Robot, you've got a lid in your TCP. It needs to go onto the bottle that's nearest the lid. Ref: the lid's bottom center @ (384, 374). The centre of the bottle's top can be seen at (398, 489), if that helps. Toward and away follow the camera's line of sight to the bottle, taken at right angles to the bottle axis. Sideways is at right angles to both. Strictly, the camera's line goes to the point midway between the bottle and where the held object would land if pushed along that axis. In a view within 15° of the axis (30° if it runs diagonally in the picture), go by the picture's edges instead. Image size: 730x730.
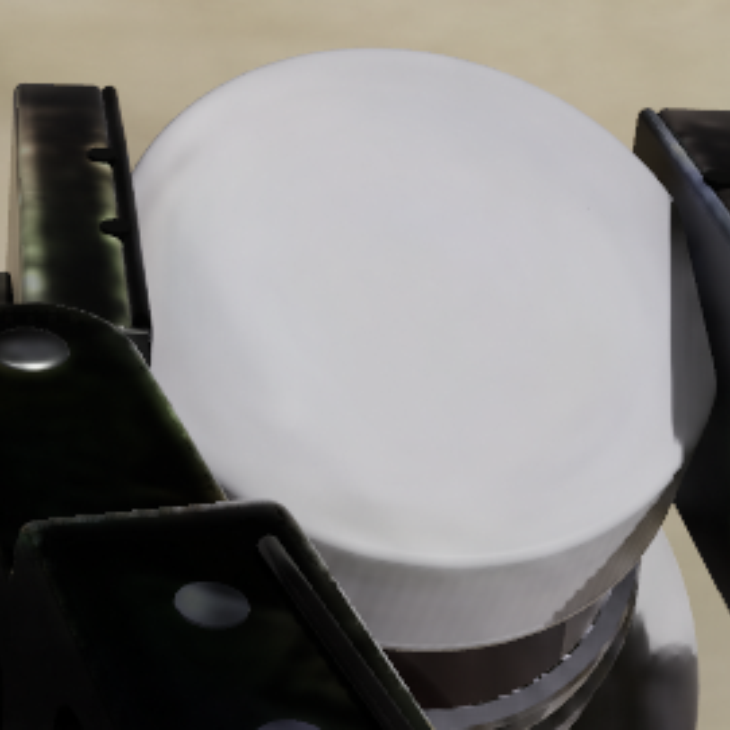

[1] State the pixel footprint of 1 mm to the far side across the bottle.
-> 12.8
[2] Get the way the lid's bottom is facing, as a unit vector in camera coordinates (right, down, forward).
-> [-0.02, 0.66, 0.75]
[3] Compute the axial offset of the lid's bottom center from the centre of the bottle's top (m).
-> 0.0121 m
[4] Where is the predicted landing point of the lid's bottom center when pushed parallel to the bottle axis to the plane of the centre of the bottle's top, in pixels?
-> (359, 449)
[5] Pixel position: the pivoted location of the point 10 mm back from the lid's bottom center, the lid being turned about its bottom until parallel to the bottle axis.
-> (407, 305)
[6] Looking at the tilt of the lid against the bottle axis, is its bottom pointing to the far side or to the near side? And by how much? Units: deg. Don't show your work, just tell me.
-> near side, 5 deg
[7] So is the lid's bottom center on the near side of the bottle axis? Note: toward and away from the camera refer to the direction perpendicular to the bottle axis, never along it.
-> no
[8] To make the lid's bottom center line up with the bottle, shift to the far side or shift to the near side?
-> near side
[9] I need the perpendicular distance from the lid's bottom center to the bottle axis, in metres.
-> 0.0040 m
